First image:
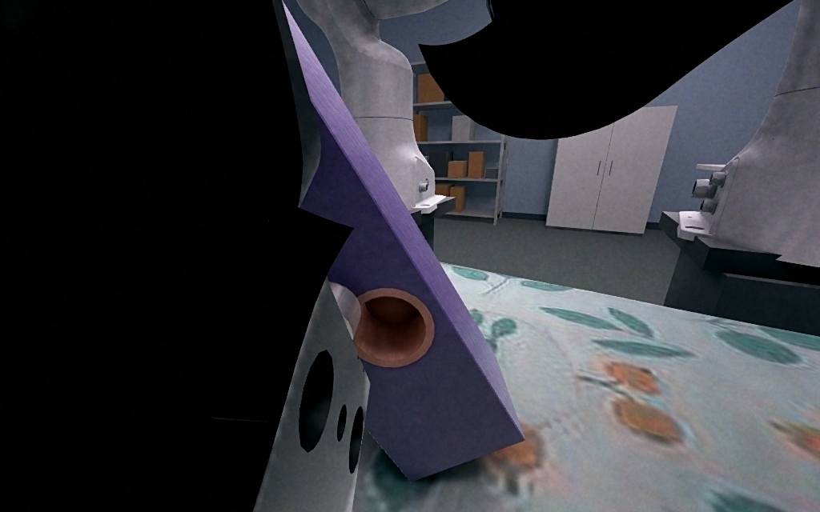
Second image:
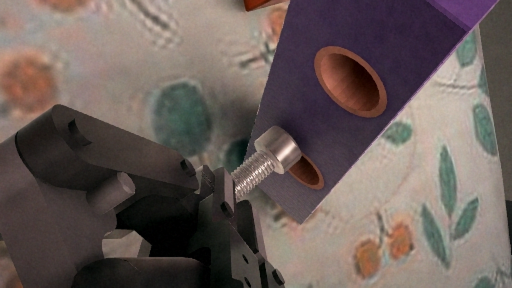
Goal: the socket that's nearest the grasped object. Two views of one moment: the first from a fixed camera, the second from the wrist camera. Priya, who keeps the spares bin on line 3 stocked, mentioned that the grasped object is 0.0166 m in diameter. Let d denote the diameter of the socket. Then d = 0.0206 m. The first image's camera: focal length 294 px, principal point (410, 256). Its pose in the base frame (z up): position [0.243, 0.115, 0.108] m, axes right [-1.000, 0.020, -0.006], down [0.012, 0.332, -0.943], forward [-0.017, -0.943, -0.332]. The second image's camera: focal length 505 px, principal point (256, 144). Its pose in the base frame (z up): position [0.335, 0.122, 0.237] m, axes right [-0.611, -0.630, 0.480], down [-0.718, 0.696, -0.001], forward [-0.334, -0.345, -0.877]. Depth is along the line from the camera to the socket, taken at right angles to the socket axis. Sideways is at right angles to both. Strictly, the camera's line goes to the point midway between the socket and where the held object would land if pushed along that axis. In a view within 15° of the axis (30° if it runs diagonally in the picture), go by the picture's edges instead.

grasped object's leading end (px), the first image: (330, 306)
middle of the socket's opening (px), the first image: (388, 329)
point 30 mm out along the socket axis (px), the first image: (369, 424)
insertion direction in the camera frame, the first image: [0.04, -0.33, 0.94]
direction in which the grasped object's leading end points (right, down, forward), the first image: [0.07, -0.44, 0.89]
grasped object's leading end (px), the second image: (287, 141)
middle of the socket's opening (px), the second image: (299, 166)
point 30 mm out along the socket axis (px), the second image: (251, 217)
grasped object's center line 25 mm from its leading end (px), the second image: (239, 182)
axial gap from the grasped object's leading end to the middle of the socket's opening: 1 mm
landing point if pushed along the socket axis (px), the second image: (289, 139)
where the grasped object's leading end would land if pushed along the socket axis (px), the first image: (332, 304)
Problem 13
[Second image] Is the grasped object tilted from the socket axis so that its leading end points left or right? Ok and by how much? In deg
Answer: right, 4°
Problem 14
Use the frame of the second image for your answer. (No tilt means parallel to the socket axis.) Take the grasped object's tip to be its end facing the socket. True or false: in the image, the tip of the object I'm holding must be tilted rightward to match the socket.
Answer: False
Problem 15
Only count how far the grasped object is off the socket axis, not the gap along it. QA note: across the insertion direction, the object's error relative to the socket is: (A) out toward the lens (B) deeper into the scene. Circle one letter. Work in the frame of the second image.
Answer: A
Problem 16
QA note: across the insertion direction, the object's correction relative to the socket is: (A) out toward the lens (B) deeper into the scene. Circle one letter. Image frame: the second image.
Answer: B
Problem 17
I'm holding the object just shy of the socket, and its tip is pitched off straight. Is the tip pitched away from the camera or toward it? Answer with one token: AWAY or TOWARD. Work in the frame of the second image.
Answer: TOWARD
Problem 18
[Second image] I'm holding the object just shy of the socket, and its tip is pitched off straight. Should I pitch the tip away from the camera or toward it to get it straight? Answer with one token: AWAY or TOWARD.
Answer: AWAY
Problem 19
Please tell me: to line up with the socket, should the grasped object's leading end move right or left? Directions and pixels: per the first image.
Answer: right
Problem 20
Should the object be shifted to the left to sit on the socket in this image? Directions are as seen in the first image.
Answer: No
